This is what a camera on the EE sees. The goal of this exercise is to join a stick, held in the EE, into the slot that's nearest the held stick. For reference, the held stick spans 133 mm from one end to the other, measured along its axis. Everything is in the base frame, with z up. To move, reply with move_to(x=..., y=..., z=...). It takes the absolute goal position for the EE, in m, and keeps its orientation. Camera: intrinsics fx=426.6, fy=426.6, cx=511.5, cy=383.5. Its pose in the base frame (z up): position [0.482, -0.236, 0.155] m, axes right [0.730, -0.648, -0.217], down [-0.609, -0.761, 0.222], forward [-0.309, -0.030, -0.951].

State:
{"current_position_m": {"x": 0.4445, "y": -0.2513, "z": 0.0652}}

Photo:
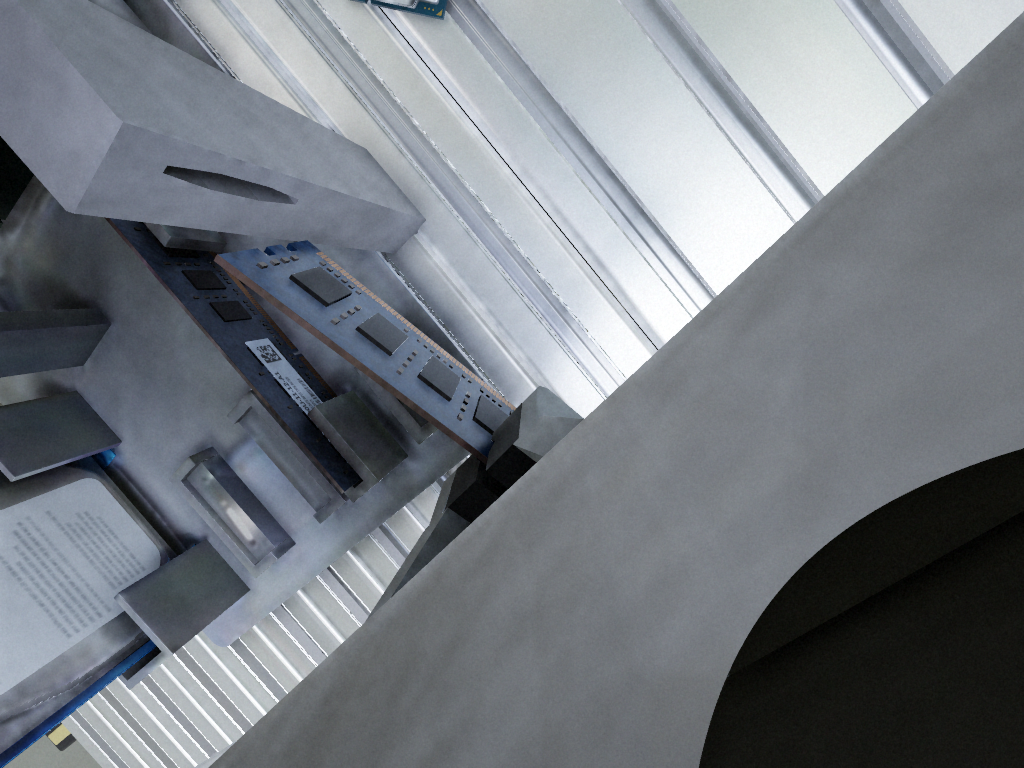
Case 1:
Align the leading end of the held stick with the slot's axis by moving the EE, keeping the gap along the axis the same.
move_to(x=0.4482, y=-0.2513, z=0.0640)

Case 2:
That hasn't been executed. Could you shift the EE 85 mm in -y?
move_to(x=0.4445, y=-0.3363, z=0.0652)
